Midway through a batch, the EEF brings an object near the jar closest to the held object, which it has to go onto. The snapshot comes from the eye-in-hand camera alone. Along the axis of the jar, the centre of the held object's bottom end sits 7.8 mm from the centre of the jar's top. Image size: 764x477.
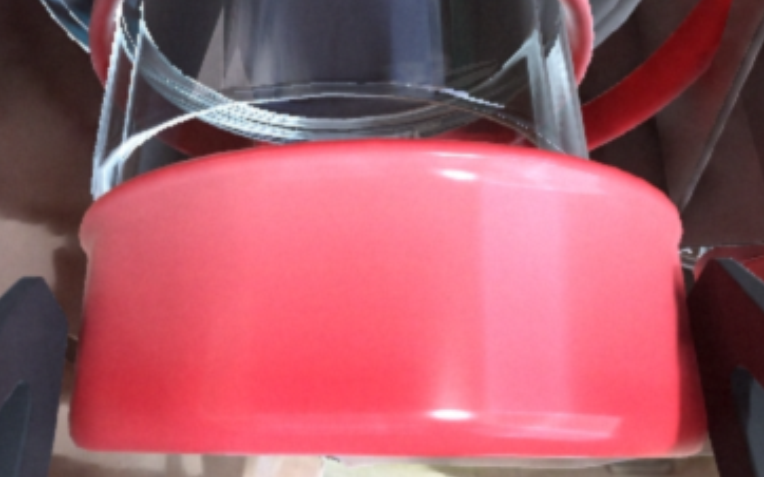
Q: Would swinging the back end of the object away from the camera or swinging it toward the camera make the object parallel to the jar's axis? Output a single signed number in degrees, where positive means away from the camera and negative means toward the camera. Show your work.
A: If it were straight, the object would be seen about 71° from end-on
It's seen about 75° from end-on
Its back end leans 75 - 71 = 4° away from the camera, so its leading end points toward the camera
=> -4
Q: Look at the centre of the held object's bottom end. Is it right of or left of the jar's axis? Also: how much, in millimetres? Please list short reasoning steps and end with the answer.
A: Leading end at (372, 251), jar at (339, 218)
Gap along the axis ≈ 7.8 mm
Pushed straight on, it lands at (371, 214)
Its miss has a component of 32.9 px right
Scale that way ≈ 4.9 px/mm
Offset = 32.9 / 4.9 = 6.7 mm
=> Right, 6.7 mm
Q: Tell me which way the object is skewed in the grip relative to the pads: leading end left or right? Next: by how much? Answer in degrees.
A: Right, 1 degree
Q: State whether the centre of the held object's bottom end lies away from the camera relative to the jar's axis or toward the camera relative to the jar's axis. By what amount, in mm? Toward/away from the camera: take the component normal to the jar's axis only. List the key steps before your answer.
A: Leading end at (372, 251), jar at (339, 218)
Gap along the axis ≈ 7.8 mm
Pushed straight on, it lands at (371, 214)
Its miss has a component of 4.0 px toward the camera
Scale that way ≈ 1.85 px/mm
Offset = 4.0 / 1.85 = 2.2 mm
=> Toward, 2.2 mm
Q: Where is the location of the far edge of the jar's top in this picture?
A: (343, 287)
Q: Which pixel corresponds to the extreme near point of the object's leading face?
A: (381, 136)
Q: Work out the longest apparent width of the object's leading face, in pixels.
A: 594 px
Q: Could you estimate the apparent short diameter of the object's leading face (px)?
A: 167 px
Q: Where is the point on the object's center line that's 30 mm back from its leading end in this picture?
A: (375, 411)
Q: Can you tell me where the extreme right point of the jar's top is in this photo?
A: (581, 217)
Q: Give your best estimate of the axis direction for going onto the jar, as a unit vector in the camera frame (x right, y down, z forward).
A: [0.01, -0.90, 0.43]
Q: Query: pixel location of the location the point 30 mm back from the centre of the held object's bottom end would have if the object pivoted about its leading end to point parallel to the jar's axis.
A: (375, 409)
